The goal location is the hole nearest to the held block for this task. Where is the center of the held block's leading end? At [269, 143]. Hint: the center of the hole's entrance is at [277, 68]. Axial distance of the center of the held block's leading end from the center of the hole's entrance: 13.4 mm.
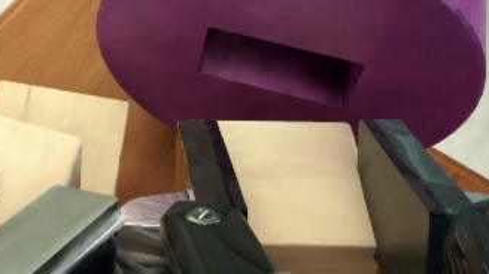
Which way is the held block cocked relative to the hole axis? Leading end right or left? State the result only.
Left
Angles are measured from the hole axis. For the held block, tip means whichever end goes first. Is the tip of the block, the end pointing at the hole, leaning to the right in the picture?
No
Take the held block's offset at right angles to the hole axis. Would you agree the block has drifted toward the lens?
No
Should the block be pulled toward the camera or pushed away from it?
pulled
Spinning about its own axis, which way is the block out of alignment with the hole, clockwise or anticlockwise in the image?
It's out anticlockwise.
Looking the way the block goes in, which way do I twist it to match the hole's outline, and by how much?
Clockwise, 4°
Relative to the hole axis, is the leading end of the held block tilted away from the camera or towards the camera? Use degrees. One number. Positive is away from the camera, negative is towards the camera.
+9
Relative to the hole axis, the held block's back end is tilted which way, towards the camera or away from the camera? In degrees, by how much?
Towards, 9°
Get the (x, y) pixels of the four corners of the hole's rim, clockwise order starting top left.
[208, 26], [366, 64], [343, 108], [196, 71]
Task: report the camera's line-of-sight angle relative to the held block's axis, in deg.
51°
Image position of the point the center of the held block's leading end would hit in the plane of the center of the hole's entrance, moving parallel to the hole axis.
[278, 90]
